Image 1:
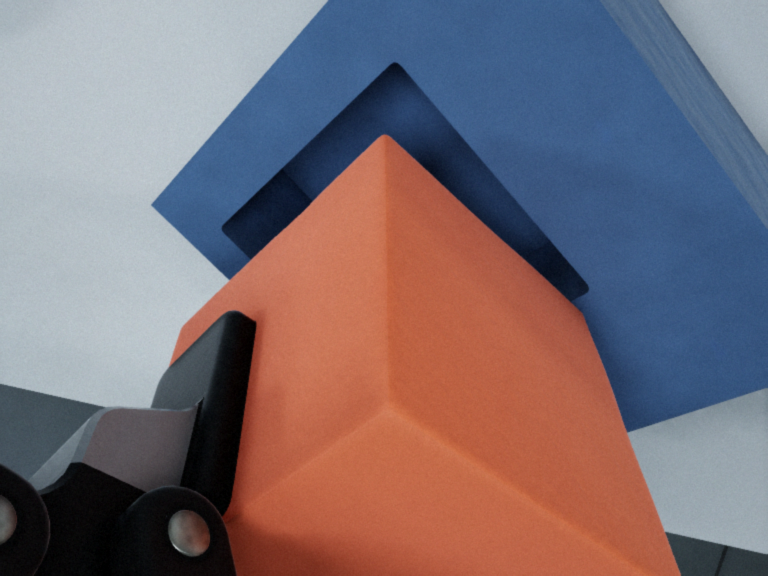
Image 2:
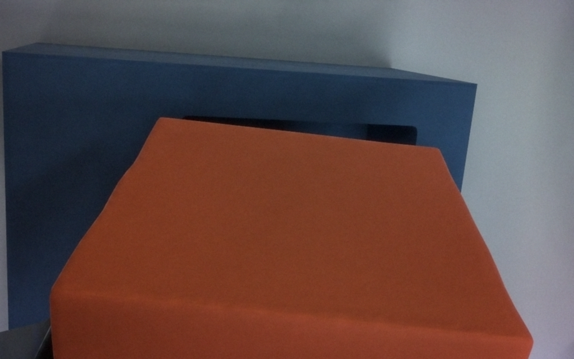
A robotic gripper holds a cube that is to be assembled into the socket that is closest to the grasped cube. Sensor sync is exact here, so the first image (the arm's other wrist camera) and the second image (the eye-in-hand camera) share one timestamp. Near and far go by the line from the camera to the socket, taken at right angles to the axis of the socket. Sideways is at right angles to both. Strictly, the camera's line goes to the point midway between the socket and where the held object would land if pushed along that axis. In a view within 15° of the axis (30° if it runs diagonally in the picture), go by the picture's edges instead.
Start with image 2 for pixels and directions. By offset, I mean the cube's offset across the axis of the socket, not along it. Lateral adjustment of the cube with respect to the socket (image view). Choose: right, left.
Right
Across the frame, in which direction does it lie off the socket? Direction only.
left
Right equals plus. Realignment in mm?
6.3 mm
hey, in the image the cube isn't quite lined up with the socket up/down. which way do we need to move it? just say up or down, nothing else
down
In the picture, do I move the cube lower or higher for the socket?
Move it lower in the picture.
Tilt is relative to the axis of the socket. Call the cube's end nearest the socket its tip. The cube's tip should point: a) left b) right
a
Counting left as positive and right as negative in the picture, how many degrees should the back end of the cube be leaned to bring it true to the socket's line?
-16°
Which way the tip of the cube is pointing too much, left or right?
It points too much to the right.
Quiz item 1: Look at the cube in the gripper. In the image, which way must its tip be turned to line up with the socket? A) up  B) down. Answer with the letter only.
B
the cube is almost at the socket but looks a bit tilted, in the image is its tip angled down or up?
its tip is angled up.
